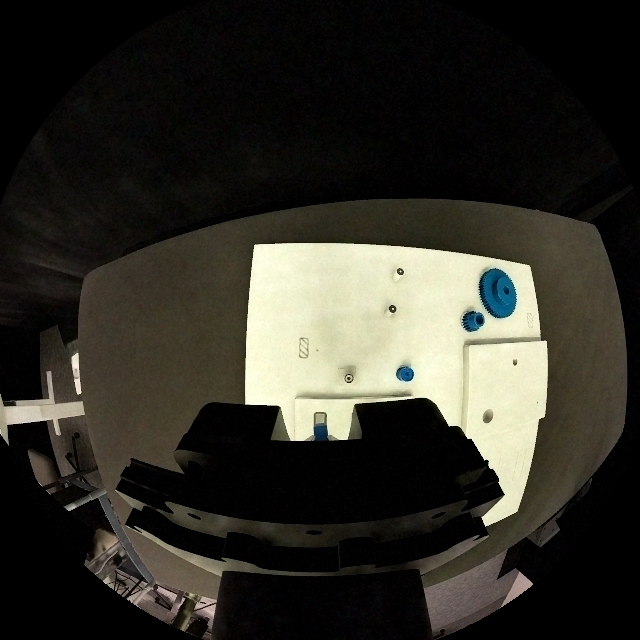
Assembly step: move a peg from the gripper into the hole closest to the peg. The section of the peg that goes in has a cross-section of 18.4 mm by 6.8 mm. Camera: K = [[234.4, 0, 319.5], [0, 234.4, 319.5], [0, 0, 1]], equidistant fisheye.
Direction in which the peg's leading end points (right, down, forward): [-0.01, 0.10, 0.99]

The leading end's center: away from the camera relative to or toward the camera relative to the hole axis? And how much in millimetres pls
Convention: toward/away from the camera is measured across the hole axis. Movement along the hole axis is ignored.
4.5 mm toward

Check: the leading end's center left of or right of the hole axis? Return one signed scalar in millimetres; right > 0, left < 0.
1.4
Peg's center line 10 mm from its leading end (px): [321, 439]

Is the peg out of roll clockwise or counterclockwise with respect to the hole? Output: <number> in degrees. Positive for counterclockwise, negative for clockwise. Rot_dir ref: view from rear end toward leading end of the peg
8

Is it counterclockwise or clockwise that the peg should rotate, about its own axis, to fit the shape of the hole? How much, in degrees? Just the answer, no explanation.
8 deg clockwise
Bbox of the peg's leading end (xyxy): [315, 422, 327, 444]
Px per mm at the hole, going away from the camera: 1.0
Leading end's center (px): [321, 434]

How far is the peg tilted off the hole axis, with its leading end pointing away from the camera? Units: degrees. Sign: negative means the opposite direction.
-4
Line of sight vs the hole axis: 16 deg
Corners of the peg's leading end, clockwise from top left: [315, 423], [324, 422], [327, 443], [318, 444]

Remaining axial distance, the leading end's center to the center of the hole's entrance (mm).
Can't tell exactly from this far: roughly 25 to 49 mm. A closer look would help.
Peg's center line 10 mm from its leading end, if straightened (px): [321, 438]
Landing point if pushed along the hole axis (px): [321, 419]
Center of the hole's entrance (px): [320, 424]
